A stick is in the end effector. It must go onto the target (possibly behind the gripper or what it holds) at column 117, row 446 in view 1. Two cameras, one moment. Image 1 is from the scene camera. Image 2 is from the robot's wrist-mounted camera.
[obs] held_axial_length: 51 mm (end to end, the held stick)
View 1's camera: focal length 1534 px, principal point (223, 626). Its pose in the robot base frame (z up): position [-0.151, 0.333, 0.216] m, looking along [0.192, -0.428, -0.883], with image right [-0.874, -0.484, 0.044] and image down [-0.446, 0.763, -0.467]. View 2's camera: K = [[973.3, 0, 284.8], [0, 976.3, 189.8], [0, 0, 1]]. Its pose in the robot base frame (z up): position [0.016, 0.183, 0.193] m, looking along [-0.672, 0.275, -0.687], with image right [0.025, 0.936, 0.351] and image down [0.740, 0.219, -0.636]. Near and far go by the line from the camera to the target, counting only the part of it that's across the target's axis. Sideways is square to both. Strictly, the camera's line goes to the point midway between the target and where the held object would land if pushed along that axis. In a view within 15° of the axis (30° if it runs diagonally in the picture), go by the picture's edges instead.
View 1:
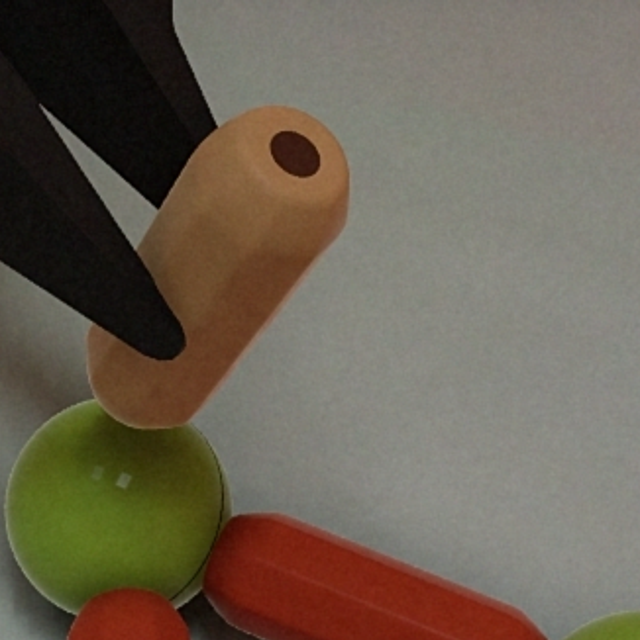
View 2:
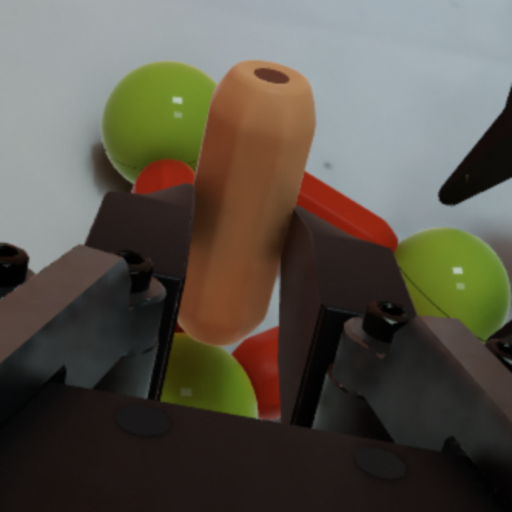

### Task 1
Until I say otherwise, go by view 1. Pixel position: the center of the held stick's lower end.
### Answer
(135, 388)

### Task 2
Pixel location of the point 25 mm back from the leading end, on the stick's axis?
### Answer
(205, 285)

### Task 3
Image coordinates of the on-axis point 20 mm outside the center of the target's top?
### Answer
(114, 359)

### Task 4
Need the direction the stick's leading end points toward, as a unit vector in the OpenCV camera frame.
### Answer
[-0.39, 0.37, 0.85]

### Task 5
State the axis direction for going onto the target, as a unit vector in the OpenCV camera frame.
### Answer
[-0.04, 0.47, 0.88]

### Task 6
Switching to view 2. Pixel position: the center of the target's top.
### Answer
(198, 375)

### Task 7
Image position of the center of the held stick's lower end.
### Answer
(212, 326)

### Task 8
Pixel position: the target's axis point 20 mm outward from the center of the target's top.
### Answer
(230, 319)

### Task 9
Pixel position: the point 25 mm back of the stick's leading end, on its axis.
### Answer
(240, 210)

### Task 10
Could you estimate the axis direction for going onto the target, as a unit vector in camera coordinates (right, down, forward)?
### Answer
[-0.35, 0.64, 0.69]

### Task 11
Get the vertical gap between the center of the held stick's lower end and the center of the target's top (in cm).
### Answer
1.37

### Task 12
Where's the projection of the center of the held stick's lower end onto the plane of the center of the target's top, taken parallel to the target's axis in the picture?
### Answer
(191, 364)

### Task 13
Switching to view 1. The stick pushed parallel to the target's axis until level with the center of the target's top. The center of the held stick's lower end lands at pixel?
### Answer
(135, 445)

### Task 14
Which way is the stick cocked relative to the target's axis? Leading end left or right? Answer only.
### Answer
Left

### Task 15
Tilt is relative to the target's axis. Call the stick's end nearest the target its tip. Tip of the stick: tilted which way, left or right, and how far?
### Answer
20° to the left

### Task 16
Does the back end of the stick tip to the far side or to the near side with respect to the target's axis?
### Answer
Near side

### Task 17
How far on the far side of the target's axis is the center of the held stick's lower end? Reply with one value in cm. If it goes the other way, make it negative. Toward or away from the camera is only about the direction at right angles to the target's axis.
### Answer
0.00

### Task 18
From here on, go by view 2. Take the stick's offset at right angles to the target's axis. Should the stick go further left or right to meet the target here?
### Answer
right

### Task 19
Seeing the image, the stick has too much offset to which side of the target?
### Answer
The left

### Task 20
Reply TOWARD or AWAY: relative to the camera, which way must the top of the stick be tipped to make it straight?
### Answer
TOWARD

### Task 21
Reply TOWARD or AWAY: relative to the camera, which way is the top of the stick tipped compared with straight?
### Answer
AWAY
